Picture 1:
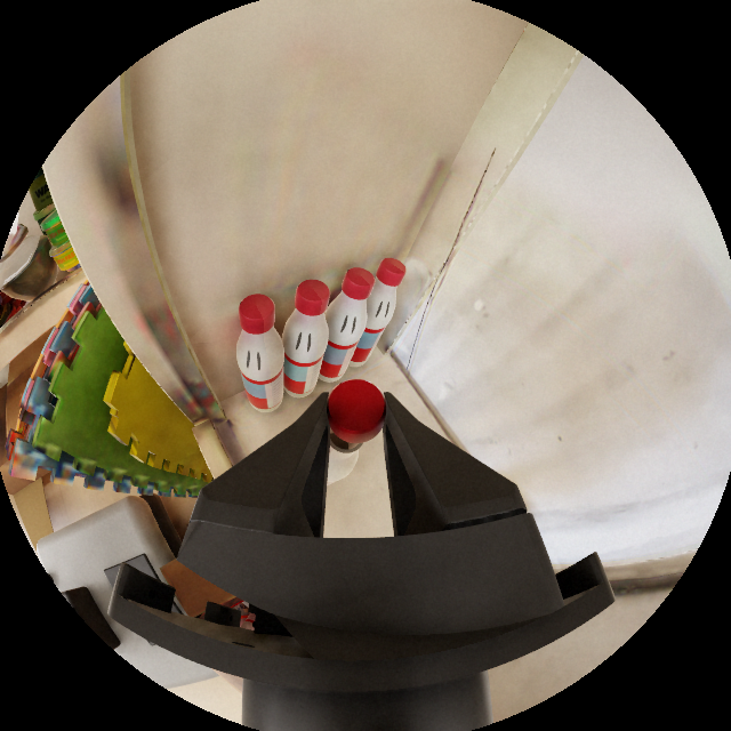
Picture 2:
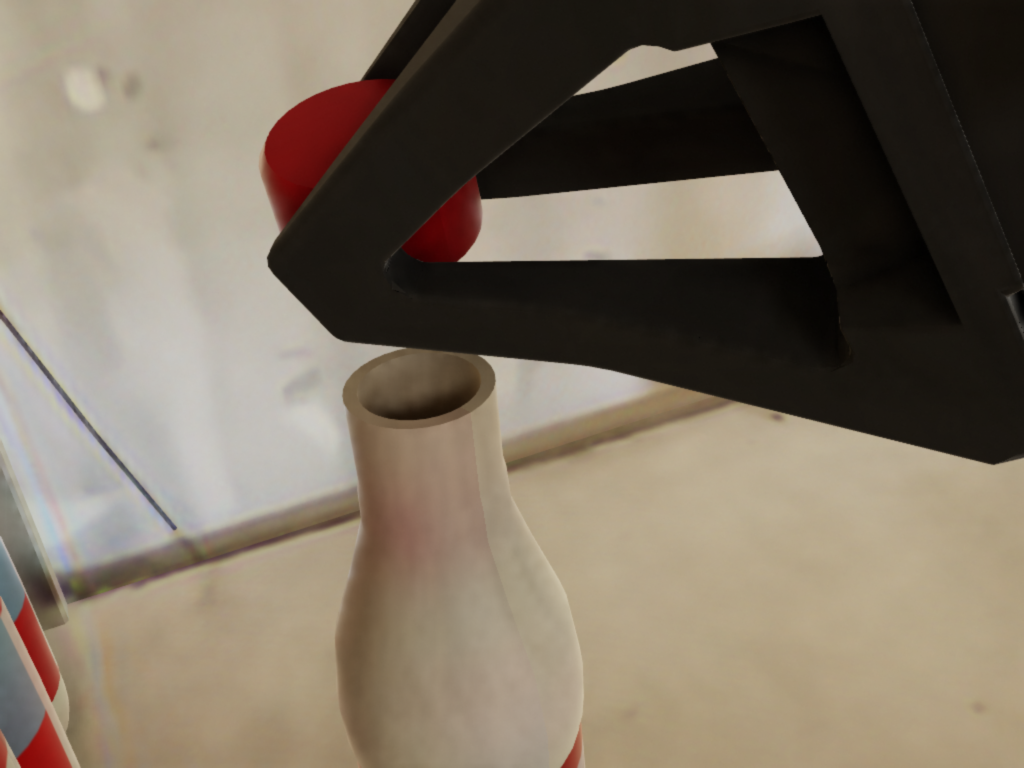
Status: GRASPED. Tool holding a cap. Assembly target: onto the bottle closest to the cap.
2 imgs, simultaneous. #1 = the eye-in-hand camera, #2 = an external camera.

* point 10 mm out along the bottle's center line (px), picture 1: x=349, y=428
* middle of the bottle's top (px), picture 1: x=345, y=433
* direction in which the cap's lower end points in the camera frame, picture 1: [-0.03, 0.52, 0.85]
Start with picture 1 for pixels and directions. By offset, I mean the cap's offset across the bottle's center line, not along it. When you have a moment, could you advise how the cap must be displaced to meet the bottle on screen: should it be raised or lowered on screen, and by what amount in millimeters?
Lowered, 1.5 mm
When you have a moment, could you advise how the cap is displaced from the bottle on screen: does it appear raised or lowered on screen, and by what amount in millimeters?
Raised, 1.5 mm
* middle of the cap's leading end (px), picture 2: x=384, y=227
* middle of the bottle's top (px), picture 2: x=419, y=384
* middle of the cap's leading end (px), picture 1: x=356, y=416
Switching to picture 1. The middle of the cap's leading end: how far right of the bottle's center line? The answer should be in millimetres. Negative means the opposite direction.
-0.2
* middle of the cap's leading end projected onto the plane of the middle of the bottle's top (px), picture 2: x=408, y=384
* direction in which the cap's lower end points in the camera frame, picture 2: [0.13, 0.68, 0.72]
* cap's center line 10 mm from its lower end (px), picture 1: x=356, y=408
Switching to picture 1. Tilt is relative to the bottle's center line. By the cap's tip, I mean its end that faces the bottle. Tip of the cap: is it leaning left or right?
Right.
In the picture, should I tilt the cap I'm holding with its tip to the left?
Yes
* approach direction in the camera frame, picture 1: [-0.28, 0.49, 0.82]
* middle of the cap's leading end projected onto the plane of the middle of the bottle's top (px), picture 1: x=345, y=430
